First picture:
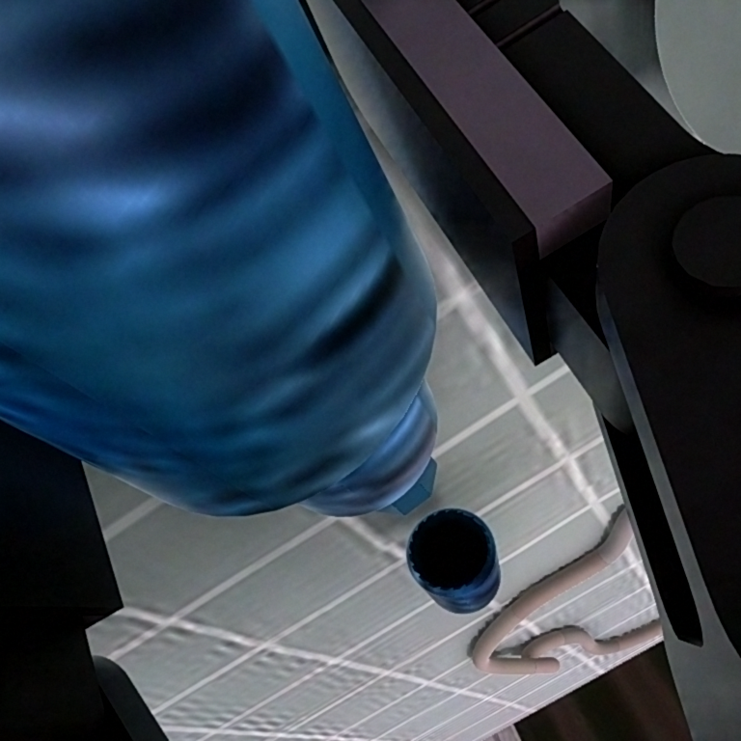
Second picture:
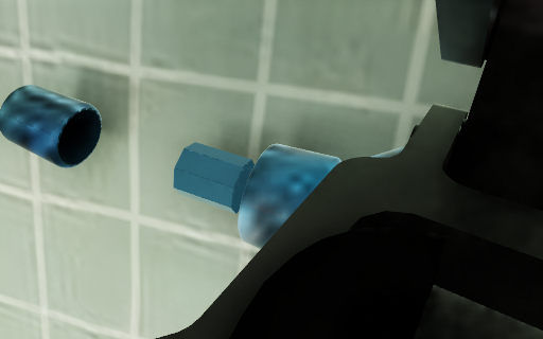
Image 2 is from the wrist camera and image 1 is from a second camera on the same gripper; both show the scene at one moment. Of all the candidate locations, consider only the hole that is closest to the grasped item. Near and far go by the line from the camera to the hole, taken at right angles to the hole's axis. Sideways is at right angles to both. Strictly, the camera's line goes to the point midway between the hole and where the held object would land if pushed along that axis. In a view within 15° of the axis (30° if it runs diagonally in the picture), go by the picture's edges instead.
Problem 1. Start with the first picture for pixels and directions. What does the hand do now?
Swing the grasped item's tail end 7° right and 4° away from the camera, pivoting on its leading end. Shift the grasped item 2.1 mm right and 4.2 mm towards the camera. Then slide it straight in.
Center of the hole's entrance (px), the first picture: [449, 549]
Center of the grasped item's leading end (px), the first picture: [397, 475]
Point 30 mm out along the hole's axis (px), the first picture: [419, 490]
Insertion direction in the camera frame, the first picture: [0.26, 0.55, 0.80]
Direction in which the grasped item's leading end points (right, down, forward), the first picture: [0.33, 0.44, 0.84]
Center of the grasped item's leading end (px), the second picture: [188, 168]
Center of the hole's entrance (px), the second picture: [80, 137]
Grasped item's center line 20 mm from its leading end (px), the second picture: [255, 190]
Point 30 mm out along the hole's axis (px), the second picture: [176, 178]
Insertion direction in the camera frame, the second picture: [-0.91, -0.37, 0.17]
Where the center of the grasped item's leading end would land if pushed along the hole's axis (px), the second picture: [91, 127]
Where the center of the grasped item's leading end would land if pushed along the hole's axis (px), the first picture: [431, 536]
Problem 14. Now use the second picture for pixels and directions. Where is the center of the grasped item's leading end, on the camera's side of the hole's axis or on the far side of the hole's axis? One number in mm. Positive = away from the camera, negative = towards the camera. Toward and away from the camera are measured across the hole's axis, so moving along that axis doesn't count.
2.8
